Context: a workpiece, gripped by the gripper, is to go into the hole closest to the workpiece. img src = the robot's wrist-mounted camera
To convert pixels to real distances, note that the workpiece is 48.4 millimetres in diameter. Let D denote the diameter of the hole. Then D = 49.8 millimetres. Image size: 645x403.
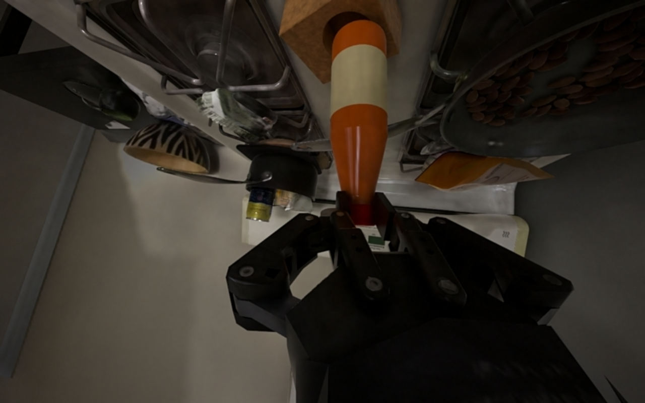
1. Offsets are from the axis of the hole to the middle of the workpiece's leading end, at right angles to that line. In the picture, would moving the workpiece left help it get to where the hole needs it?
Yes

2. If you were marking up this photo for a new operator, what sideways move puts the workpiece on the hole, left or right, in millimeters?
Left, 9.1 mm

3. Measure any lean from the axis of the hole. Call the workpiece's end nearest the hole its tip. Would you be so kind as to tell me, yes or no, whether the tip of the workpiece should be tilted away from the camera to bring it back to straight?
Yes

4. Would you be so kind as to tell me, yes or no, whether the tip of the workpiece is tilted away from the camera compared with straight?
No

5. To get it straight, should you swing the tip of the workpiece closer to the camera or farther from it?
farther

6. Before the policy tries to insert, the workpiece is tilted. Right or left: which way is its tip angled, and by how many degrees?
Left, 6 degrees

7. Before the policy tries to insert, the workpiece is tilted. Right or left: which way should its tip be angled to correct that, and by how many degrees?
Right, 6 degrees
